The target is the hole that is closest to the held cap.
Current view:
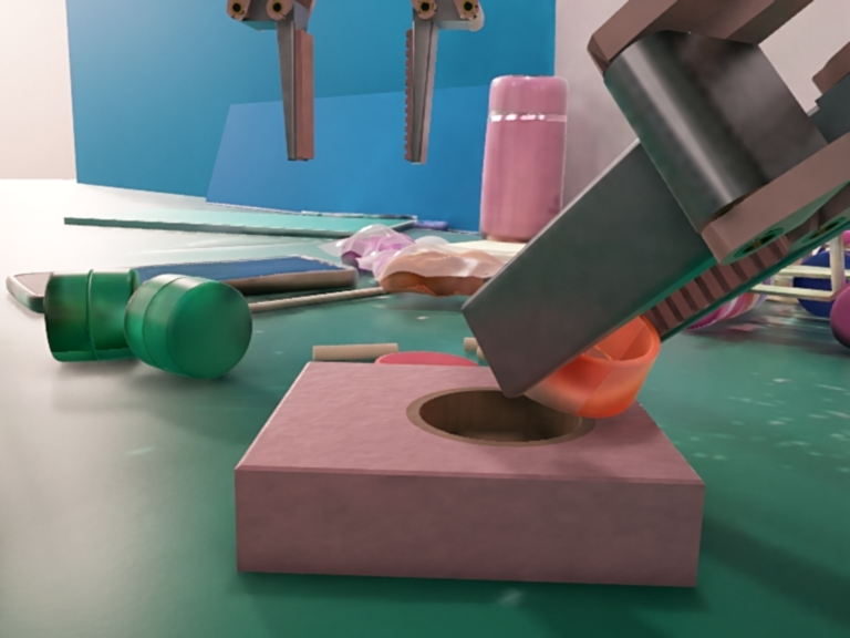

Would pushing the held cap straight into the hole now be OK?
No. Swing the held cap's top 15.7° left and 14.6° to the far side, pivoting on its bottom. Move the held cap 1.2 cm left and 0.8 cm to the near side. Then guide it straight in.
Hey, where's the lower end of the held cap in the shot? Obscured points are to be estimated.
(560, 373)
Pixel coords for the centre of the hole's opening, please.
(499, 413)
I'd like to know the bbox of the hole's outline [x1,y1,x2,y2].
[418, 390, 582, 441]
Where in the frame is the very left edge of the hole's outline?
(418, 407)
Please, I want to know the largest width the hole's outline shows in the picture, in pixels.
164 px
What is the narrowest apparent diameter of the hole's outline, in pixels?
51 px
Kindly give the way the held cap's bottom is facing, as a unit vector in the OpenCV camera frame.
[-0.25, 0.85, 0.45]
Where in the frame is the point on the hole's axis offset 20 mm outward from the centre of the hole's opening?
(503, 319)
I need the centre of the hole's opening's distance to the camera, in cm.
16.6 cm
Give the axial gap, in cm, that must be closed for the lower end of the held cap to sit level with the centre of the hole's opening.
0.7 cm
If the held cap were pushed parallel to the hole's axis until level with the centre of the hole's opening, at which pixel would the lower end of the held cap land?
(558, 405)
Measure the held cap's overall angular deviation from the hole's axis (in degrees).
21.3°
